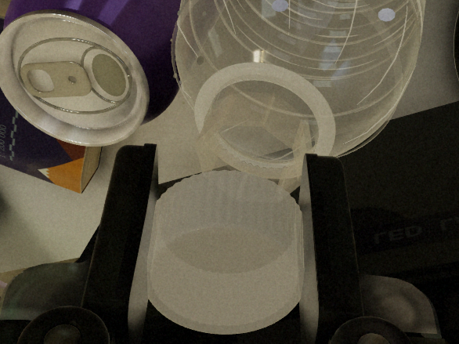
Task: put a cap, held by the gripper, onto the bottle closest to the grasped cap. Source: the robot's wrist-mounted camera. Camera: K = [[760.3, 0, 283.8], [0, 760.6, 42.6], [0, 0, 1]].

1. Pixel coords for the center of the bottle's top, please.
(249, 163)
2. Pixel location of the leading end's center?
(227, 227)
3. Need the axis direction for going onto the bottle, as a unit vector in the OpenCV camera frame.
[0.21, -0.54, 0.82]
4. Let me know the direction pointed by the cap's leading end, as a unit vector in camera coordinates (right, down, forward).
[-0.02, -0.54, 0.84]
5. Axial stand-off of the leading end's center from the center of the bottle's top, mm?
18.2 mm
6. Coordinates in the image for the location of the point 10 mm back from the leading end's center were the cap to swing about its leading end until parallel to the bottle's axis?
(212, 268)
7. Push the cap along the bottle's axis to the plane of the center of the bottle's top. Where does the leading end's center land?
(251, 163)
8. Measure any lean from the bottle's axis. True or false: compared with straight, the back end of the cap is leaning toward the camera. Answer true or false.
true
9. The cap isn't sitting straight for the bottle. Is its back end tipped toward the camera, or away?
Toward
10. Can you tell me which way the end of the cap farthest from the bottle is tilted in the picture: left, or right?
Right
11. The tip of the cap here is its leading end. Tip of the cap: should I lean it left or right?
Right.
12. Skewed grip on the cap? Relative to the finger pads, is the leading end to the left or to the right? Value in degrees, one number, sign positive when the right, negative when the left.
0
